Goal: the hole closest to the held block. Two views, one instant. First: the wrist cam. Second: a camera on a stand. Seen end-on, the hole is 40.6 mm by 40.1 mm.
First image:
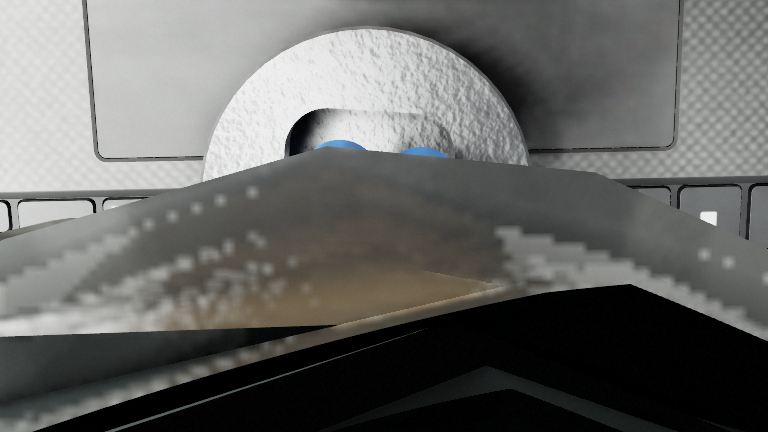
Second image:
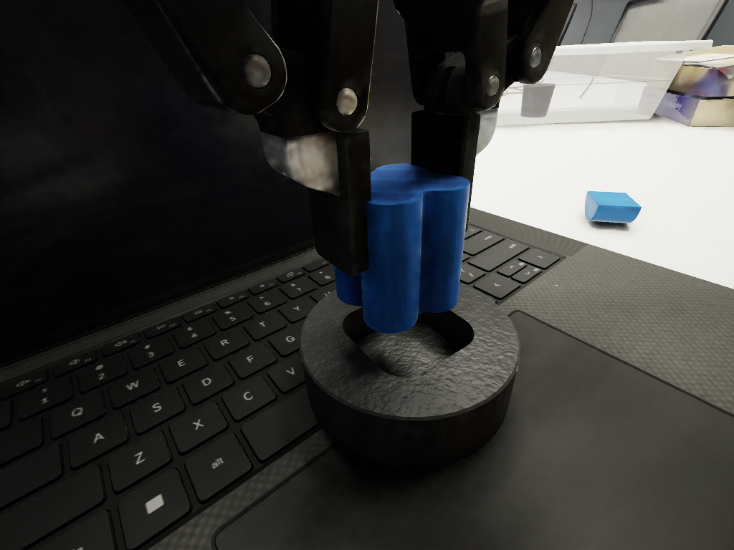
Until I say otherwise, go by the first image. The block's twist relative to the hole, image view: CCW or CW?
CW

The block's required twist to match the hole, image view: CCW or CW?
CCW

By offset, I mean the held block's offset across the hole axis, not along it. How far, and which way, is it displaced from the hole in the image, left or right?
2 mm right

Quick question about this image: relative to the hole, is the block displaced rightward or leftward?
It's displaced rightward.

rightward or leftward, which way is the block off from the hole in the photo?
rightward

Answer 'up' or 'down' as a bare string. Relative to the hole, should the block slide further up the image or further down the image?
up

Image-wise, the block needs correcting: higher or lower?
Higher

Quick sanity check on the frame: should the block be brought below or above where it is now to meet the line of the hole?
Above
